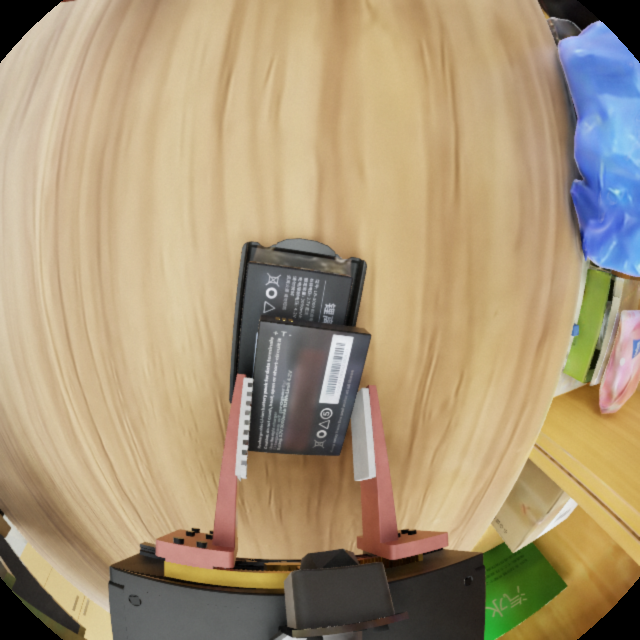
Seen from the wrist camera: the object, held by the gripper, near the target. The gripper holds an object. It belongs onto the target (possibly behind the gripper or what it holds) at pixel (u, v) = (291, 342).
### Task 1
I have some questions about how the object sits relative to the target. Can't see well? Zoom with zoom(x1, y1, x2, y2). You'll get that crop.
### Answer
zoom(160, 230, 500, 570)
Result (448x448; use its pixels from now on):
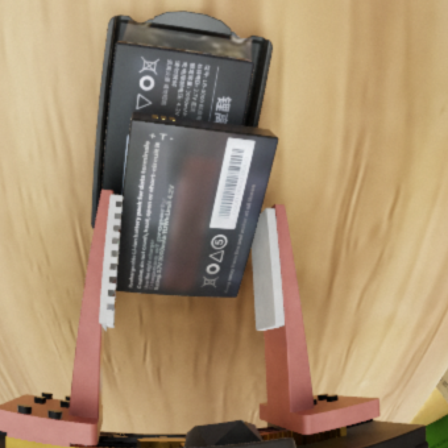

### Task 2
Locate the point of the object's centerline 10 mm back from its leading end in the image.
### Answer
[190, 222]

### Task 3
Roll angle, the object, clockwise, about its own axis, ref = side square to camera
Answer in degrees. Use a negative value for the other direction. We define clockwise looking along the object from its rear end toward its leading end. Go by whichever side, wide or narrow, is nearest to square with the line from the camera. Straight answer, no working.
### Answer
19

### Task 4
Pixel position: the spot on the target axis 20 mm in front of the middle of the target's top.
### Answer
[177, 169]

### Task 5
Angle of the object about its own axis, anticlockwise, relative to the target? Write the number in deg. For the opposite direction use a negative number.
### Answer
-1

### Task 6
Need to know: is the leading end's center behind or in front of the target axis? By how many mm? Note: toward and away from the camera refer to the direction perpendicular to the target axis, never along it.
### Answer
behind, 23 mm

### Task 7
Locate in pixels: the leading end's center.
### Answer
[187, 209]

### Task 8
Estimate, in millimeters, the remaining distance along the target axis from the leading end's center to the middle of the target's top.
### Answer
4 mm

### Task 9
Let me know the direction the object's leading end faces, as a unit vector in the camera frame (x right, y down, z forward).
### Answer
[-0.16, -0.26, 0.95]

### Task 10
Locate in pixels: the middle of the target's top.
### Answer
[172, 147]

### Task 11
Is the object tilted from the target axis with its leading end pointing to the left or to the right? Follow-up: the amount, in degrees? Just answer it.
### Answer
0°

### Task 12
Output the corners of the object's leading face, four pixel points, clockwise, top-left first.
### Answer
[132, 110], [270, 128], [232, 282], [116, 275]
